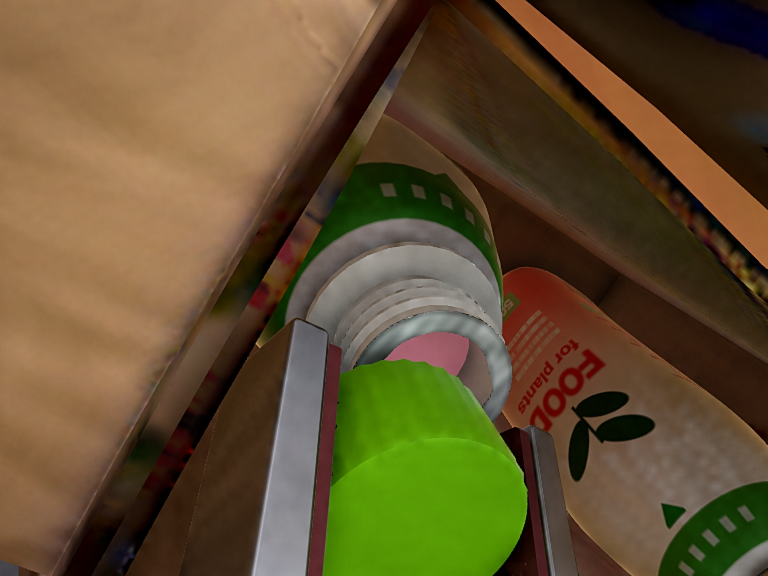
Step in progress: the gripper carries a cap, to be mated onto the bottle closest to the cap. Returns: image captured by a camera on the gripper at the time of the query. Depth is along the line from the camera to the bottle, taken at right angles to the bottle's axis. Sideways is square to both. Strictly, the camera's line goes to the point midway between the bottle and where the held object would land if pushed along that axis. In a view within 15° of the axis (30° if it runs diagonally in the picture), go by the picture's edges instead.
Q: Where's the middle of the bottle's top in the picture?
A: (431, 389)
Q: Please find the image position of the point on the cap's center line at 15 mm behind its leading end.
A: (414, 531)
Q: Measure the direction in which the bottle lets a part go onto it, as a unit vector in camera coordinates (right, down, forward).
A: [-0.22, -0.38, 0.90]
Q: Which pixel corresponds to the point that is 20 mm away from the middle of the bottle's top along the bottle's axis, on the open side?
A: (480, 477)
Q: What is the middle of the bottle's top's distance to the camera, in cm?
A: 9.6 cm
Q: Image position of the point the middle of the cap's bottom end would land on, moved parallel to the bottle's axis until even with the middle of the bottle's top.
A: (375, 439)
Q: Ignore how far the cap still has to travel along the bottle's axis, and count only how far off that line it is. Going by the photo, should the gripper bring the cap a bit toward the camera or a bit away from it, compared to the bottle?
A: A bit toward the camera, 4.1 mm.
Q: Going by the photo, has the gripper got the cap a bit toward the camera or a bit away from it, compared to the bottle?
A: A bit away from the camera, 4.1 mm.
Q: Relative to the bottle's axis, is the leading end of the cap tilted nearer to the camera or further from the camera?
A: nearer
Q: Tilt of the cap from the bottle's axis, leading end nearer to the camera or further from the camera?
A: nearer
